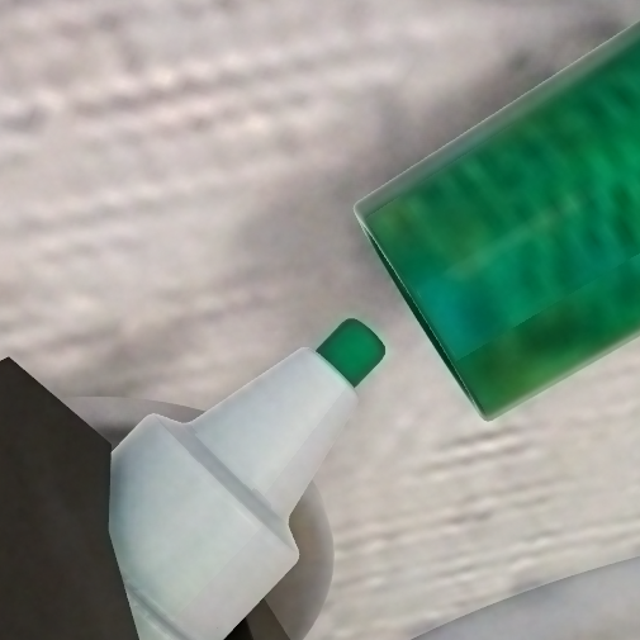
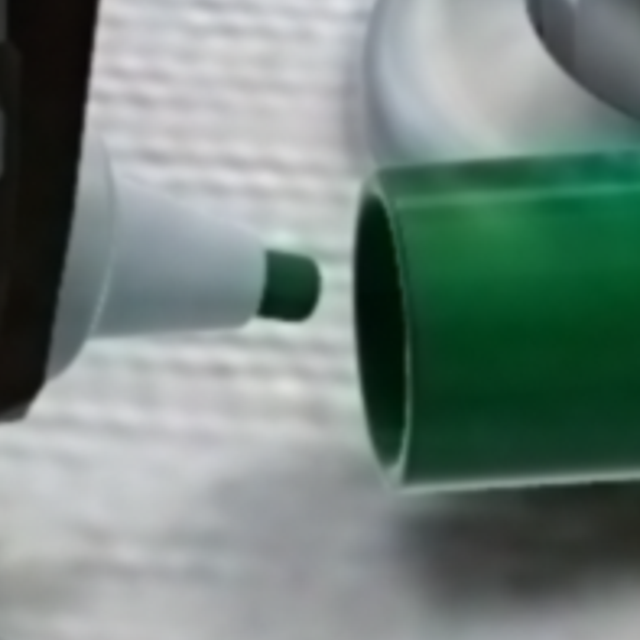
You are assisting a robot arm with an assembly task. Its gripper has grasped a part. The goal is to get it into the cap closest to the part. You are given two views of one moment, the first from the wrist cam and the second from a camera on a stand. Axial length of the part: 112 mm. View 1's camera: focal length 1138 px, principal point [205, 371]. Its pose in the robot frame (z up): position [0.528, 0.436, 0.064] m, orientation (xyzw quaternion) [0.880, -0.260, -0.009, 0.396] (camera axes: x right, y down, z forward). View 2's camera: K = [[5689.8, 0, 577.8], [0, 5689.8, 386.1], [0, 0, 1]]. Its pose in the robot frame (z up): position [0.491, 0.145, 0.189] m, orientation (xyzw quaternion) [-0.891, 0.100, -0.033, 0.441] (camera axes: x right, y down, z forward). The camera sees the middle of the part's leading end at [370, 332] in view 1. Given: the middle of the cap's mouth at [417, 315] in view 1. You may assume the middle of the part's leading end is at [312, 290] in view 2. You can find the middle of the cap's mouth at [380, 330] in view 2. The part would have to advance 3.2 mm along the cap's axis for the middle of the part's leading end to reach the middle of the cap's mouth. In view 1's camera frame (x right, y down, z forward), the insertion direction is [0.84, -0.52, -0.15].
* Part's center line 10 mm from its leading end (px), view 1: [265, 442]
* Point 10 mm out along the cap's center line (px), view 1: [291, 392]
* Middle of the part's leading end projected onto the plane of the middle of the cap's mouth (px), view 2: [373, 286]
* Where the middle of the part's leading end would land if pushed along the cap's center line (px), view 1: [413, 306]

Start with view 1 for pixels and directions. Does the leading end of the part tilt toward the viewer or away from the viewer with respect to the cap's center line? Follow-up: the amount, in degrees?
Away, 9 deg

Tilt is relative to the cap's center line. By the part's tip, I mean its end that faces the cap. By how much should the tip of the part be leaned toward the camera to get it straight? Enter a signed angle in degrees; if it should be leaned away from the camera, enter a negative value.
9°

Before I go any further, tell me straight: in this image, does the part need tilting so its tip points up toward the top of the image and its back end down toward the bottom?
No

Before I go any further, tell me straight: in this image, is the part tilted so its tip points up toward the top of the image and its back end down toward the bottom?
Yes

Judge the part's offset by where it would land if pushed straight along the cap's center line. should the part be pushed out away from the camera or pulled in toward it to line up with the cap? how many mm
pushed out away from the camera, 2 mm

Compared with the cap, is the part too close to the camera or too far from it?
Too close

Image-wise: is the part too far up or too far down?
Too far up
